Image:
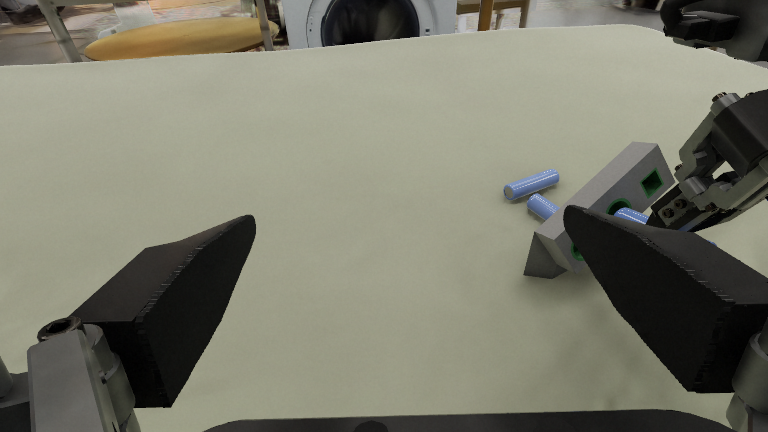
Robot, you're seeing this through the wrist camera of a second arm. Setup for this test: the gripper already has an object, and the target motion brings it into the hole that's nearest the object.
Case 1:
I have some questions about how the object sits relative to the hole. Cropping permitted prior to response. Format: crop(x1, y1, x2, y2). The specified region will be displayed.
crop(570, 180, 670, 280)
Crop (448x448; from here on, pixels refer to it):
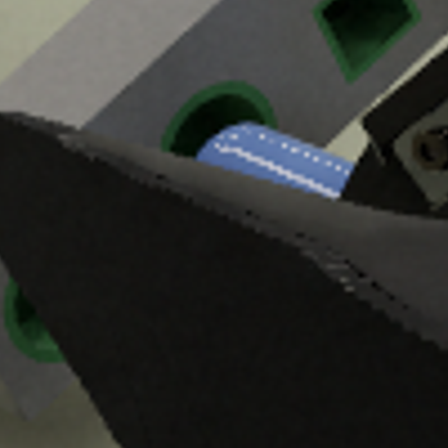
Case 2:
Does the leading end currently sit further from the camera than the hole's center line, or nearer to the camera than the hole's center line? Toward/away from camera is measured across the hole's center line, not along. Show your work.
Leading end at [229, 172], hole at [217, 153]
Gap along the axis ≈ 6.8 mm
Pushed straight in, it lands at [195, 162]
Its miss has a component of 16.5 px nearer to the camera
Scale that way ≈ 4.55 px/mm
Offset = 16.5 / 4.55 = 3.6 mm
So: Nearer
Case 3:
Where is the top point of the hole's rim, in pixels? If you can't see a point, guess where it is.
[240, 95]
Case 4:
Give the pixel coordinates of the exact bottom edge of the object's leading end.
[203, 222]
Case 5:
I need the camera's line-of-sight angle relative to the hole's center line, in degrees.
48
